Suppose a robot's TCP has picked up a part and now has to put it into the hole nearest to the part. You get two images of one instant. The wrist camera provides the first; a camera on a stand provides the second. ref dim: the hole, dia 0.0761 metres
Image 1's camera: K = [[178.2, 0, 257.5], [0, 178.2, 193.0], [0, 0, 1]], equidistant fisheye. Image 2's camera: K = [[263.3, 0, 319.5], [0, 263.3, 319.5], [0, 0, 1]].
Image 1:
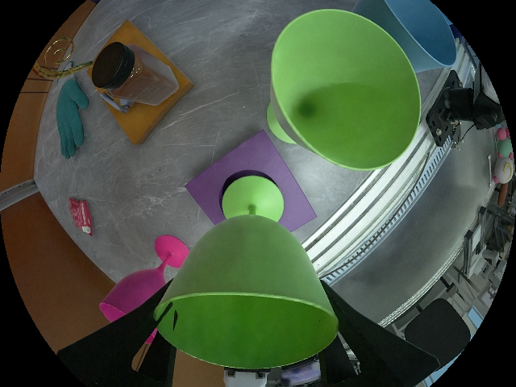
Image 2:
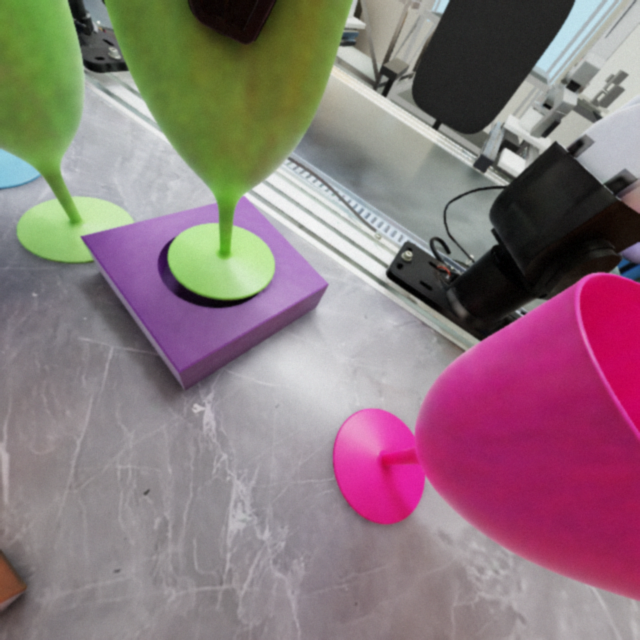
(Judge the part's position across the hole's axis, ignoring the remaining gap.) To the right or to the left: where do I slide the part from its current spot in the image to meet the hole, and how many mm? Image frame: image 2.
To the left, 5.7 mm
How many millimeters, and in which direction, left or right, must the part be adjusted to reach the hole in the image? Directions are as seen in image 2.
5.7 mm, left
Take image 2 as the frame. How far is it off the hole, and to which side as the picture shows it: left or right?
5.7 mm to the right
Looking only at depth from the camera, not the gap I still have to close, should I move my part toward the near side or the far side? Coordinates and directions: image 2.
Toward the near side.
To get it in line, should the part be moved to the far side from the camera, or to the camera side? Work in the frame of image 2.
To the camera side, 3.8 mm.
